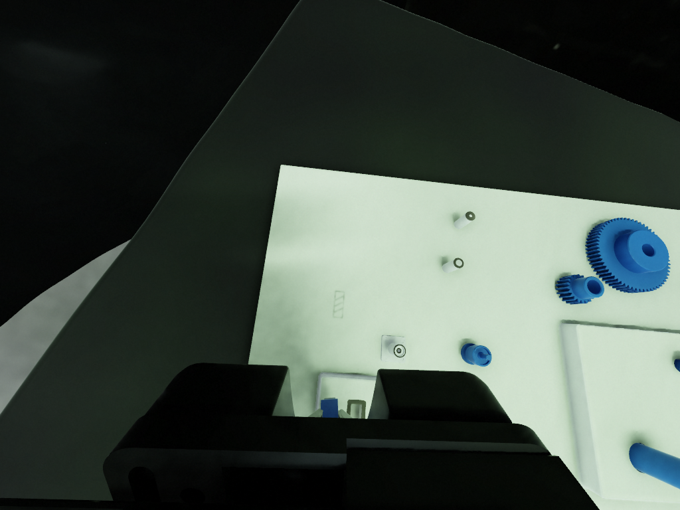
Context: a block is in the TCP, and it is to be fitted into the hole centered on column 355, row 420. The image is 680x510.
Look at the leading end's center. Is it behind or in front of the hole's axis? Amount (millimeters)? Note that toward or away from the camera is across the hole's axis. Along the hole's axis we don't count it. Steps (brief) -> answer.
Leading end at x=330, y=415, hole at x=355, y=420
Gap along the axis ≈ 14.0 mm
Pushed straight in, it lands at x=329, y=407
Its miss has a component of 20.5 px toward the viewer
Scale that way ≈ 1.73 px/mm
Offset = 20.5 / 1.73 = 11.8 mm
Final answer: in front, 11.8 mm
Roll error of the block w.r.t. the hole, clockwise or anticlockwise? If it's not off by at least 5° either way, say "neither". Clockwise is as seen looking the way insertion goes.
anticlockwise
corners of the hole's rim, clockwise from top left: x=350, y=403, x=362, y=404, x=360, y=438, x=348, y=437
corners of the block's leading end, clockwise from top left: x=324, y=398, x=335, y=397, x=337, y=432, x=326, y=433
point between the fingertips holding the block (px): x=329, y=416
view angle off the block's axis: 15°
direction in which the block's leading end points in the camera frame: [-0.02, 0.29, 0.96]
